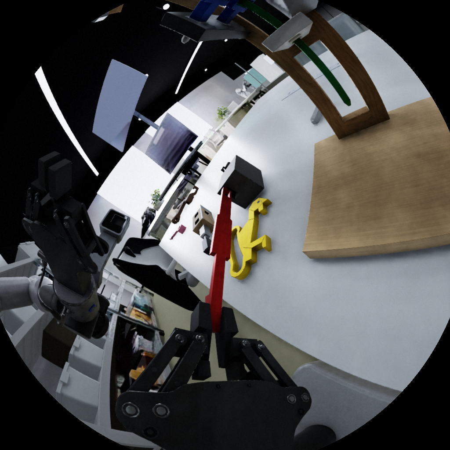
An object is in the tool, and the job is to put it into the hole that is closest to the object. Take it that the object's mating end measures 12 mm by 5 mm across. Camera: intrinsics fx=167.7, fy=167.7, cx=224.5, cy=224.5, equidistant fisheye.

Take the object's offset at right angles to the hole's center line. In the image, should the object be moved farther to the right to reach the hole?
Yes
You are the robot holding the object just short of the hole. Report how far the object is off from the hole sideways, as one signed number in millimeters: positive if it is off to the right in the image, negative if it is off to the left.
-6 mm
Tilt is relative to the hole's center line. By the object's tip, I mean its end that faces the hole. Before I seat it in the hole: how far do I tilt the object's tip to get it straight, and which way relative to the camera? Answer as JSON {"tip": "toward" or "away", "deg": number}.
{"tip": "toward", "deg": 2}
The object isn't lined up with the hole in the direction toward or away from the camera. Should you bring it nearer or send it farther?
Farther
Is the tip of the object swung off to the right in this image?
No.
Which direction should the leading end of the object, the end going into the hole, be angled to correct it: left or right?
right
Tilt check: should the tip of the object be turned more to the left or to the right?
right
